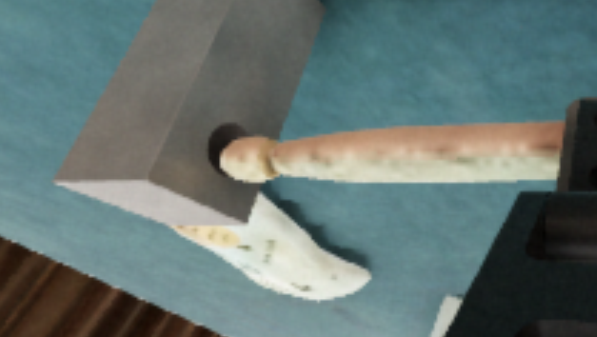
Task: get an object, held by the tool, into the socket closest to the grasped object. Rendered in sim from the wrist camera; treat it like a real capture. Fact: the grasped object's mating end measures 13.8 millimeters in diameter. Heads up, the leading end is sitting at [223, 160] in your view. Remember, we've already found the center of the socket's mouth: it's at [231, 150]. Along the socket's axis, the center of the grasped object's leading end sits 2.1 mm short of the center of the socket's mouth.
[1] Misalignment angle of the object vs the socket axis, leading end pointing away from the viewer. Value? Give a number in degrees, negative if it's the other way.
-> -5
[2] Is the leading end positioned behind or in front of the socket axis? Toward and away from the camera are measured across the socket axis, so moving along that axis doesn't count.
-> in front
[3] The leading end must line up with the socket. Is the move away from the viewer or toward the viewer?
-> away
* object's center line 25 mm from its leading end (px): [299, 157]
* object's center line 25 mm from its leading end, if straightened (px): [295, 158]
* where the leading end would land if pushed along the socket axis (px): [218, 160]
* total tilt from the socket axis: 5 degrees
